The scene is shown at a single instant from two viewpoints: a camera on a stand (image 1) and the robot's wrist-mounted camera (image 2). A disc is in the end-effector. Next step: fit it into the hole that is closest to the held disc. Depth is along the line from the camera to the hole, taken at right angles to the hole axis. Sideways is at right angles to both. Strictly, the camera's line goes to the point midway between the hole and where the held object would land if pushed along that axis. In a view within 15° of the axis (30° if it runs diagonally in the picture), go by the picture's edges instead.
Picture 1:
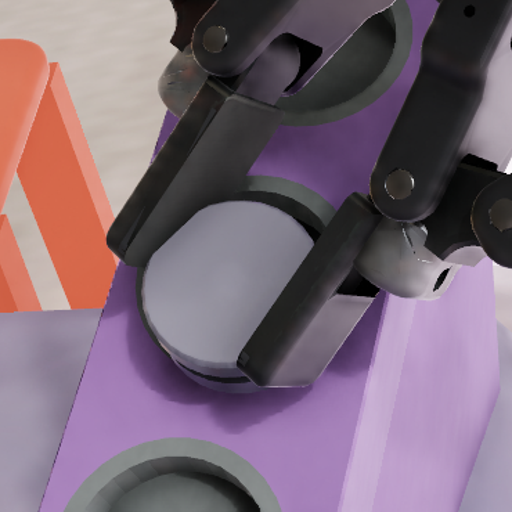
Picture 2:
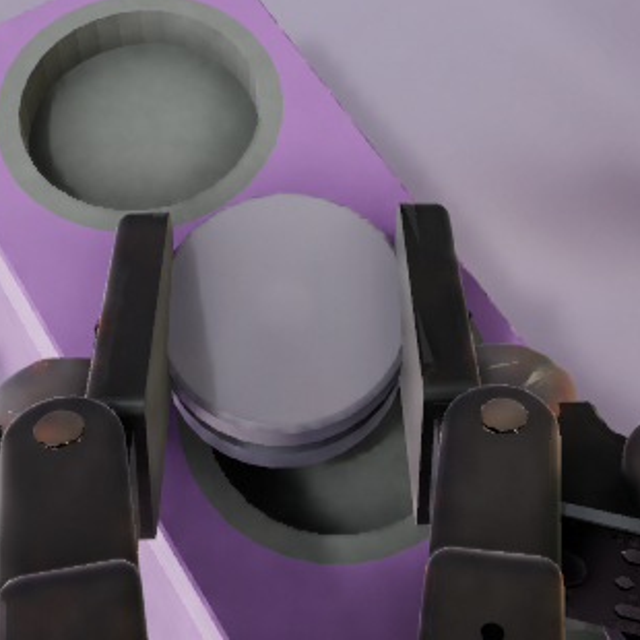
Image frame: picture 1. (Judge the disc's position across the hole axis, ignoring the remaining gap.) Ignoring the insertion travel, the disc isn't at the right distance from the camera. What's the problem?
It's too close to the camera.

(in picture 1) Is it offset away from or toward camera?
Toward
